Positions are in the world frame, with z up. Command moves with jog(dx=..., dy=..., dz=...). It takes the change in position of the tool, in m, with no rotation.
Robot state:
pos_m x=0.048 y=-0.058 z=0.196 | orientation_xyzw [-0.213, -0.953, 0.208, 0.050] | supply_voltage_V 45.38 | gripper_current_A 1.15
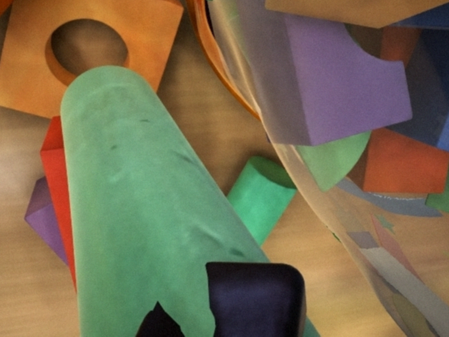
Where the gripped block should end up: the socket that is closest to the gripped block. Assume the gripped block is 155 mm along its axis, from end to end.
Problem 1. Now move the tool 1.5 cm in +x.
jog(dx=0.015, dy=0.000, dz=0.000)
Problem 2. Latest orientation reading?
[-0.213, -0.953, 0.208, 0.050]
